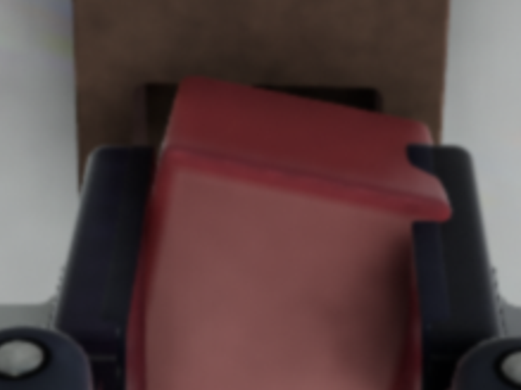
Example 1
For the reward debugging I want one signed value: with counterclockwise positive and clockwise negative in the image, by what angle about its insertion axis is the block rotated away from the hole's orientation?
-10.9°

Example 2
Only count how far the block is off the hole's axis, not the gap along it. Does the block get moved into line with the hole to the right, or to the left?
left

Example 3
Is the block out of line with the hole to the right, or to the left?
right

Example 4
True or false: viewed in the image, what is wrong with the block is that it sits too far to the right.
True

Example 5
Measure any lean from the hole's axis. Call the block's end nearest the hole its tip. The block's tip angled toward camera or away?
away

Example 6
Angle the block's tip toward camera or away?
toward

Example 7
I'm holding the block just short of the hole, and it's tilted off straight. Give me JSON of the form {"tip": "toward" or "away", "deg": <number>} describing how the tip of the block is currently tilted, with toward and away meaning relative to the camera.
{"tip": "away", "deg": 5.7}

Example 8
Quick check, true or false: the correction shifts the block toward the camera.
False

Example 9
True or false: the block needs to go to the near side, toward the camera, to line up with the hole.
False

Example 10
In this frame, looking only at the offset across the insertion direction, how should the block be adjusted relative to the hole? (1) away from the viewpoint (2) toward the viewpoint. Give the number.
1
